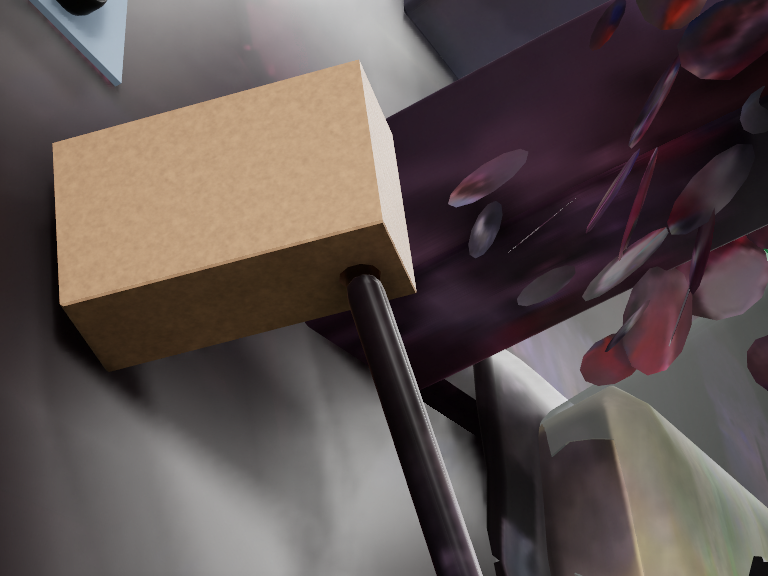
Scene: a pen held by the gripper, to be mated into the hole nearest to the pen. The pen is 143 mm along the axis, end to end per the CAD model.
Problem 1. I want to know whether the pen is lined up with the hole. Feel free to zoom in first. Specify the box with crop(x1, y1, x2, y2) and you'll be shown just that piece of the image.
crop(270, 240, 430, 400)
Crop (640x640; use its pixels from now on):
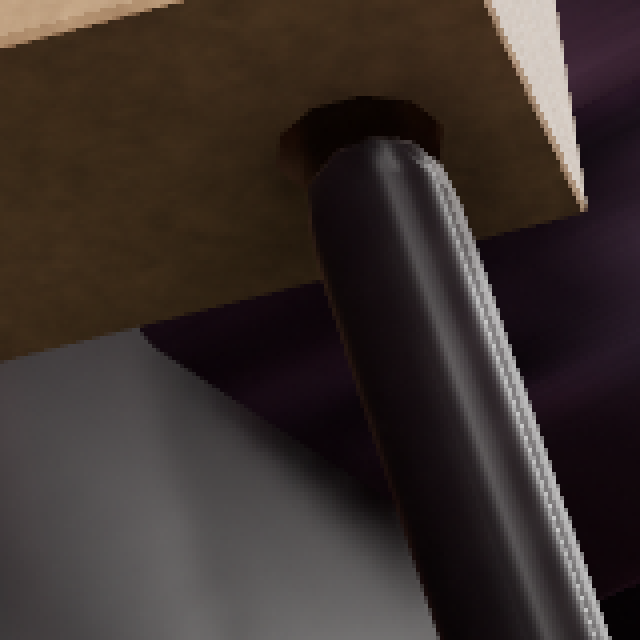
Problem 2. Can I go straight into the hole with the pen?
No. Swing the pen's rear end 7 degrees left and 10 degrees away from the camera, pivoting on its leading end. Then push it straight in.
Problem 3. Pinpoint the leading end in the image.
(371, 180)
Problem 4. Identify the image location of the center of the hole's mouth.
(360, 147)
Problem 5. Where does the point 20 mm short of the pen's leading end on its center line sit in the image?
(450, 418)
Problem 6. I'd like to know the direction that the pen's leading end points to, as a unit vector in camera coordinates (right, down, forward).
[-0.23, -0.67, 0.71]
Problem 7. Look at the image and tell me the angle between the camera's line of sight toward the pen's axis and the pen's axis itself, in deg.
45
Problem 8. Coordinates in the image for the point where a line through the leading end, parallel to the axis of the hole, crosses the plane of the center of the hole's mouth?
(367, 151)
